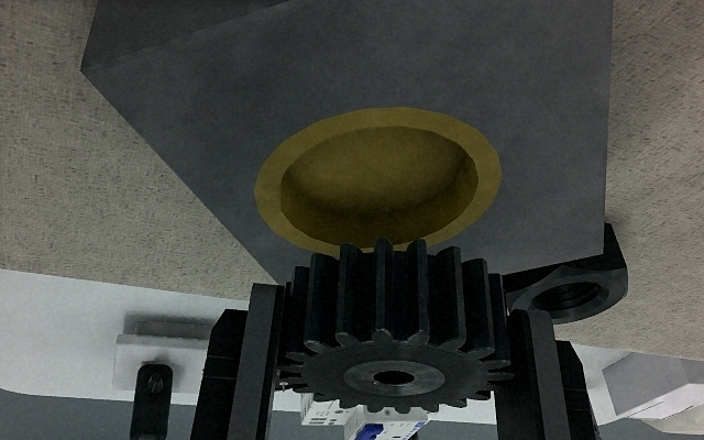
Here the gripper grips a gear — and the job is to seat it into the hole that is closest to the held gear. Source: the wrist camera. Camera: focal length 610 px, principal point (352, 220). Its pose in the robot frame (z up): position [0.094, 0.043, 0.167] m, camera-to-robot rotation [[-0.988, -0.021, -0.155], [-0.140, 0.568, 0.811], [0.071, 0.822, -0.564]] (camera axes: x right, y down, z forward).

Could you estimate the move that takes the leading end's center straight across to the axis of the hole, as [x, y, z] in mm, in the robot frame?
[1.4, -2.0, 0.0]
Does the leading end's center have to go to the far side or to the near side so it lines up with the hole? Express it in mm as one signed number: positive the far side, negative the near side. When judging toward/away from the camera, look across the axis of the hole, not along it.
-2.2
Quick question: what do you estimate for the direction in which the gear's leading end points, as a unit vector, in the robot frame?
[-0.11, -0.02, -0.99]
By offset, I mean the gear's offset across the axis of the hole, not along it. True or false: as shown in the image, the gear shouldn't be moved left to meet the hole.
False
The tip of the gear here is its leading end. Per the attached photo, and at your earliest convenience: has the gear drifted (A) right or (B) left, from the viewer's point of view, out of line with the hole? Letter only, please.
A
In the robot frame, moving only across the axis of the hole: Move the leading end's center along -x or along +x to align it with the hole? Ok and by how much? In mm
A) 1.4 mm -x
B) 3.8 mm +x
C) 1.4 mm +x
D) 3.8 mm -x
C
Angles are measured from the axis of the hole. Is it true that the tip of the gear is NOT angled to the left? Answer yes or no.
yes
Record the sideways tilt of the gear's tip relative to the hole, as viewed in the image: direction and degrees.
Right, 6°
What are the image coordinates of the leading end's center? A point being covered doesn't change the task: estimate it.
(394, 295)
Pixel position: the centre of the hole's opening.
(378, 195)
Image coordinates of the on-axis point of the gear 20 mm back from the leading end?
(393, 378)
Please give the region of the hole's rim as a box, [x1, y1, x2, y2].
[278, 126, 478, 247]
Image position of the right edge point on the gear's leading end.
(504, 293)
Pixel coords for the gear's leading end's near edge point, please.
(387, 236)
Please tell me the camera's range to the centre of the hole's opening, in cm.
15.6 cm
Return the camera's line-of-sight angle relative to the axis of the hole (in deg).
54°
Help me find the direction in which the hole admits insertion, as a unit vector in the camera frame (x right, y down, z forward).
[-0.07, -0.82, 0.56]
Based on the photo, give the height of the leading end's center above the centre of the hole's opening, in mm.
27.6 mm
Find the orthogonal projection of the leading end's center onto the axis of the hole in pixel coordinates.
(389, 291)
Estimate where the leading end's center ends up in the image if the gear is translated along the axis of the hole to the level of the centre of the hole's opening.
(382, 199)
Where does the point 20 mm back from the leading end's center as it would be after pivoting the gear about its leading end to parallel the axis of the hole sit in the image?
(404, 378)
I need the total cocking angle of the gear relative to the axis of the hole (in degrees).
6°
